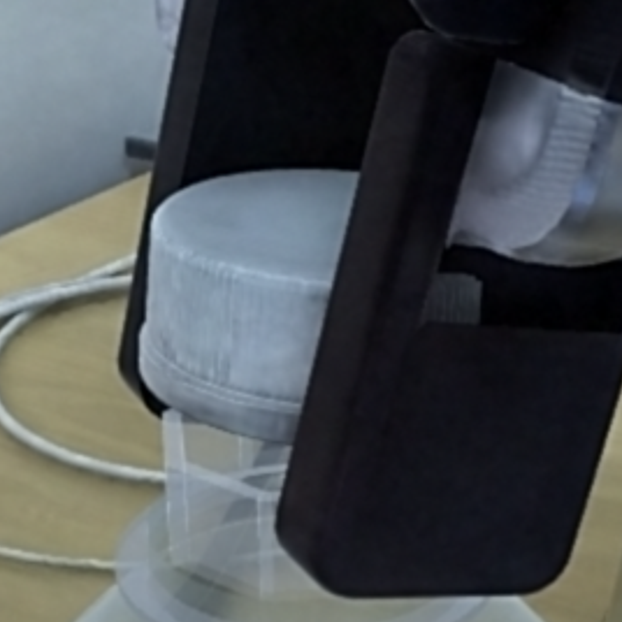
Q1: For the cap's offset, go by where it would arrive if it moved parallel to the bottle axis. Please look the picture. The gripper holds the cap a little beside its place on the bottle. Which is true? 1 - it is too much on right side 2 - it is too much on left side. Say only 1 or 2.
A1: 1
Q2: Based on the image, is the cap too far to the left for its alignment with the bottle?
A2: No
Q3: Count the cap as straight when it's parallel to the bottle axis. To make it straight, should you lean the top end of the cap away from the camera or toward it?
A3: toward
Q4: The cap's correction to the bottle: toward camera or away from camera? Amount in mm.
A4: Toward camera, 2.5 mm.
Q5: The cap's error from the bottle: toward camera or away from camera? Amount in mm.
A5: Away from camera, 2.5 mm.
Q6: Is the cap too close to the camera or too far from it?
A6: Too far
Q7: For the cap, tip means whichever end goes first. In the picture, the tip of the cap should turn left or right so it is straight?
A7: right
